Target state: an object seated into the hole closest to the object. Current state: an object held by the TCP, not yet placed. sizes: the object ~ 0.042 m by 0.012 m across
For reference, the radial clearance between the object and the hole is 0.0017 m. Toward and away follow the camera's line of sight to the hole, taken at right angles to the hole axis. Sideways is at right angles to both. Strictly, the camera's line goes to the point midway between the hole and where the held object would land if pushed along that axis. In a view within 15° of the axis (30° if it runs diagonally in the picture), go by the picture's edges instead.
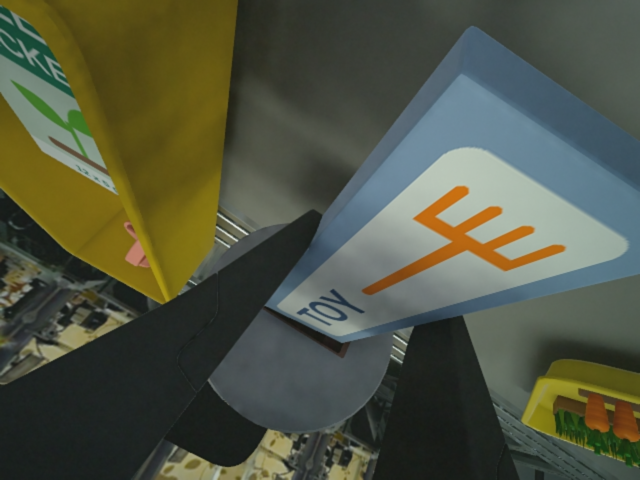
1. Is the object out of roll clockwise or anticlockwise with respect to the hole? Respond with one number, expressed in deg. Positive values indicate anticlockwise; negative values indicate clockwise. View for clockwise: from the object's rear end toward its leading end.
6

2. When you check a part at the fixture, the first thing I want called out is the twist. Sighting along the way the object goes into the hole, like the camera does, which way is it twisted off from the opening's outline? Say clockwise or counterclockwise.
counterclockwise

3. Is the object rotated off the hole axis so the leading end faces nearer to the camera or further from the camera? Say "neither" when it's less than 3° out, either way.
neither

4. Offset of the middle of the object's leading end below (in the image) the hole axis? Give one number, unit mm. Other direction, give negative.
0

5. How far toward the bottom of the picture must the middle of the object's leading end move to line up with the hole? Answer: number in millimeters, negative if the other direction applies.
0

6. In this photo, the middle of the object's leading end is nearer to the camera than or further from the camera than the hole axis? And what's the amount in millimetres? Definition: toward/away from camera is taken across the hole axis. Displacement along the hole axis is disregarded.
0 mm

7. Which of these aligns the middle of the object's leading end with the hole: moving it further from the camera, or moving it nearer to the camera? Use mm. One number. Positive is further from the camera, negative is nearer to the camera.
0

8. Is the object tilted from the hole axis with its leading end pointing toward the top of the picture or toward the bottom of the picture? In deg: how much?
0°

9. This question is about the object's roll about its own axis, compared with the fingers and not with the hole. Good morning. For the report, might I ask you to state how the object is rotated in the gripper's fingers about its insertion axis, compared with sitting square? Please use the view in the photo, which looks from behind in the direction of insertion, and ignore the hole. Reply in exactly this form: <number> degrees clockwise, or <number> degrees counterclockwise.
5 degrees counterclockwise

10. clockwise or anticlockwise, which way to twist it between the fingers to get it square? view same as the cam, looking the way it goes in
clockwise

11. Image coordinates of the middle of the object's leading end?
(307, 312)

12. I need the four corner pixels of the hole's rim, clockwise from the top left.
(273, 275), (351, 324), (339, 354), (256, 302)

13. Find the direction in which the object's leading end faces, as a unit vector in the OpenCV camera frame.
[-0.34, 0.38, 0.86]

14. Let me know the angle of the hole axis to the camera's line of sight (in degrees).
20°

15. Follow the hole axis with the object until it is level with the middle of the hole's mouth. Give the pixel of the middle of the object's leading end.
(305, 313)

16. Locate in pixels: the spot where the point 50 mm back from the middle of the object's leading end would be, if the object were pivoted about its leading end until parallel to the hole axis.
(354, 283)

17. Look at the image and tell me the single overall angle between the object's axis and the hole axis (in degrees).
0°
